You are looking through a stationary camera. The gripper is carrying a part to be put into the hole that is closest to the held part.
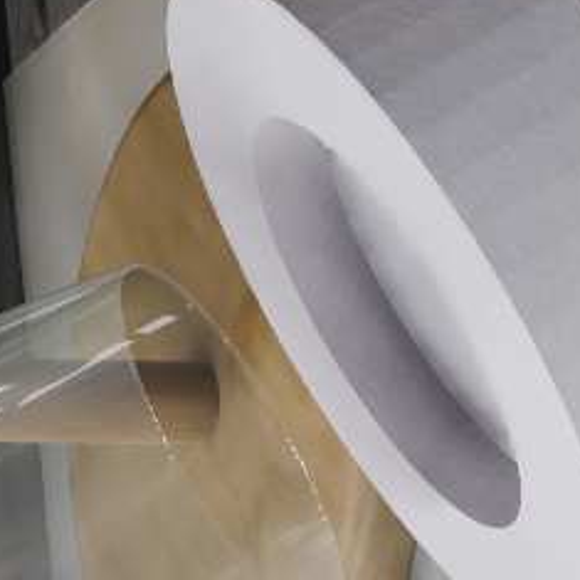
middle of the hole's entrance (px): (384, 324)
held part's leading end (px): (231, 448)
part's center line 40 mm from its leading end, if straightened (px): (35, 567)
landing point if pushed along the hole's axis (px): (381, 357)

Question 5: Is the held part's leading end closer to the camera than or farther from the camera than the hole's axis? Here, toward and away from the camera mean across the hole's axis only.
farther

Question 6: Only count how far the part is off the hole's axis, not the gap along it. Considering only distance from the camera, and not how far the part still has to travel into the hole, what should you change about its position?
Move it closer to the camera

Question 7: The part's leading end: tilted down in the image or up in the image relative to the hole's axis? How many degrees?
down, 1.5°

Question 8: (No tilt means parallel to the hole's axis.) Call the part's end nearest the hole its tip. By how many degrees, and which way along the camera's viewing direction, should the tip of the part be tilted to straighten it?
2.1° toward the camera

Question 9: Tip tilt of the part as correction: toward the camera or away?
As correction, the tip should be tilted 2.1° toward the camera.
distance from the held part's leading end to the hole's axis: 13.2 mm
